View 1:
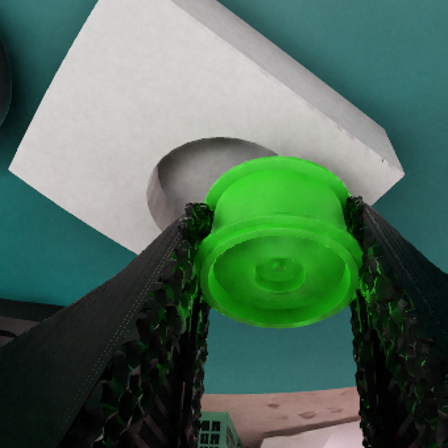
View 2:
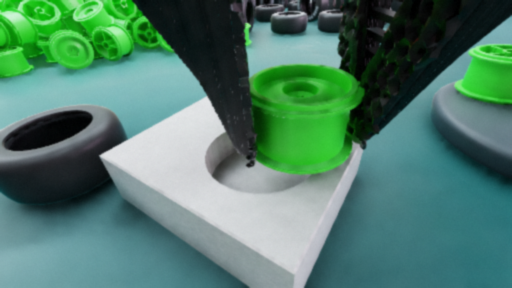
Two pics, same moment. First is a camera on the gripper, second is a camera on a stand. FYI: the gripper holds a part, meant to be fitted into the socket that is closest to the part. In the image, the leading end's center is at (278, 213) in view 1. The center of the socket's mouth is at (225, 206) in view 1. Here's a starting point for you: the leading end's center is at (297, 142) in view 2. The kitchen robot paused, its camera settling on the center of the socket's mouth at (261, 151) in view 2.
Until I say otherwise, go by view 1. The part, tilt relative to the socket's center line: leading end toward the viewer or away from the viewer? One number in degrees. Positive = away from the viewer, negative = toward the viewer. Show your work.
If it were straight, the part would be seen about 41° from end-on
It's seen about 41° from end-on
Its rear end leans 41 - 41 = 0°
So: 0

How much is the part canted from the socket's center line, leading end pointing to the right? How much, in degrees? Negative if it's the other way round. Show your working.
Leading end at (278, 213)
20 mm back along its center line: (279, 278)
If it were straight, that would be at (280, 278)
The difference has a component of 0.9 px to the left
At about 5.13 px/mm, that's 0.9 / 5.13 = 0.2 mm
Its rear end leans asin(0.2 / 20) = 1° that way, so its leading end points to the right
So: 1
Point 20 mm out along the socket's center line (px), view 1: (217, 268)
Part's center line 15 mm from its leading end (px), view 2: (299, 102)
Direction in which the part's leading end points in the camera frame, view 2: [0.05, 0.80, 0.59]
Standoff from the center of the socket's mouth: 2.4 mm
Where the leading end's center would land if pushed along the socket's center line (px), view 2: (296, 148)
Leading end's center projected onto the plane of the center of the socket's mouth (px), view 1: (278, 207)

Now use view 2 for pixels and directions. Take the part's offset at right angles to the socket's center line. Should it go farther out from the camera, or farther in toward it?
Farther in toward the camera, 2.0 mm.
